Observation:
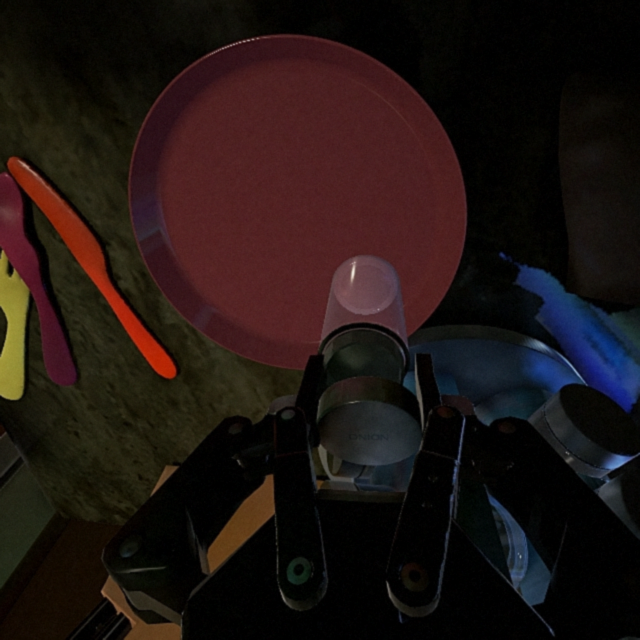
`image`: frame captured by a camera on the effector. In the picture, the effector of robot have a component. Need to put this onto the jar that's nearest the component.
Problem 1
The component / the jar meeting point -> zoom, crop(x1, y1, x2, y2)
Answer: crop(280, 300, 450, 470)
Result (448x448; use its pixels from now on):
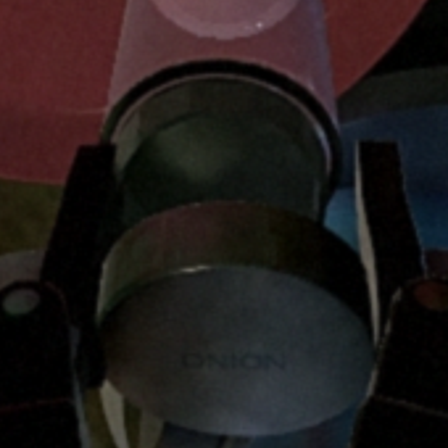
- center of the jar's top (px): (216, 199)
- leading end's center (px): (233, 293)
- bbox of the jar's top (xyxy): [109, 111, 329, 280]
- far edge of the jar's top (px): (215, 280)
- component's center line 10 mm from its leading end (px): (232, 344)
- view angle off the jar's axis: 40°
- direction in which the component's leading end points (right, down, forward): [0.11, -0.62, 0.77]
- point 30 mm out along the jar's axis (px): (212, 334)
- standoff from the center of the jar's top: 13.9 mm
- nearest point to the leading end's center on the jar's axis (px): (215, 257)
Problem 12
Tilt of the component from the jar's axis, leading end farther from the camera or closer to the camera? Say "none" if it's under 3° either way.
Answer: closer
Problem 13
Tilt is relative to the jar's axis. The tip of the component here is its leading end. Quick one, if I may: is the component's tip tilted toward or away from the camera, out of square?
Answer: Toward
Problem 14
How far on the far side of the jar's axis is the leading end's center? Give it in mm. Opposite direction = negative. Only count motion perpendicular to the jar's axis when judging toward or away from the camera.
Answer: 7.7
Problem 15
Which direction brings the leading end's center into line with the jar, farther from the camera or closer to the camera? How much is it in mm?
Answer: 7.7 mm closer
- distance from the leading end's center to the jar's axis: 8.3 mm
